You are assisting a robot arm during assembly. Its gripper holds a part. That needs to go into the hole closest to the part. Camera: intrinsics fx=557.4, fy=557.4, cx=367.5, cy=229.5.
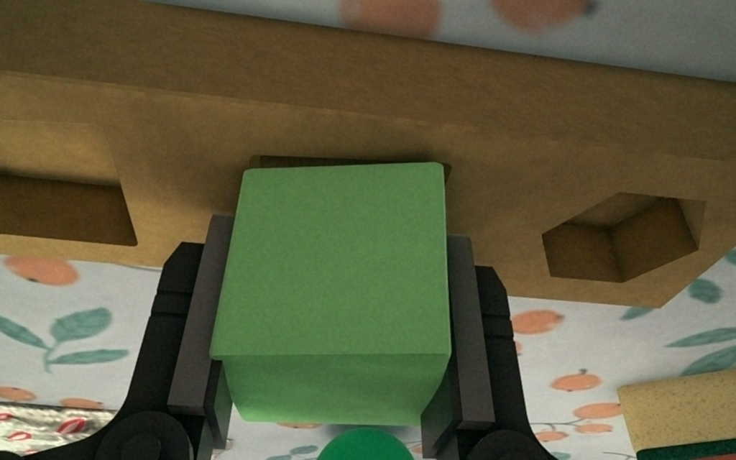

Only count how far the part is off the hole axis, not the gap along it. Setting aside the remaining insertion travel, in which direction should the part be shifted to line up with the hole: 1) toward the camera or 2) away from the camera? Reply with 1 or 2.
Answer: 2
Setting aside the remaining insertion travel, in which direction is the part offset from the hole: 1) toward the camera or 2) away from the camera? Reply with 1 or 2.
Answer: 1
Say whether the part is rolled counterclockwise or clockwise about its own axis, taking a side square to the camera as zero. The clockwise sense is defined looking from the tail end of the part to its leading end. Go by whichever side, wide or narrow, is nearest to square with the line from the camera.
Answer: Counterclockwise
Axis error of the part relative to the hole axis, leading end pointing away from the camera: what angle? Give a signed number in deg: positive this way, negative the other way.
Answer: -1
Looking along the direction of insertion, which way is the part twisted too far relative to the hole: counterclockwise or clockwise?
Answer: counterclockwise
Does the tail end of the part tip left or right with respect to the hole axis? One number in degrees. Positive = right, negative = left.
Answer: 0
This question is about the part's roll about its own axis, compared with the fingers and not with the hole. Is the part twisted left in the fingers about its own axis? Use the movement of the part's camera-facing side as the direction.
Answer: Yes
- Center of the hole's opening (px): x=341, y=215
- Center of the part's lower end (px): x=343, y=217
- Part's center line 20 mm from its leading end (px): x=339, y=300
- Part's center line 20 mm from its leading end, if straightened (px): x=340, y=299
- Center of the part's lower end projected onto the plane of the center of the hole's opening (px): x=343, y=210
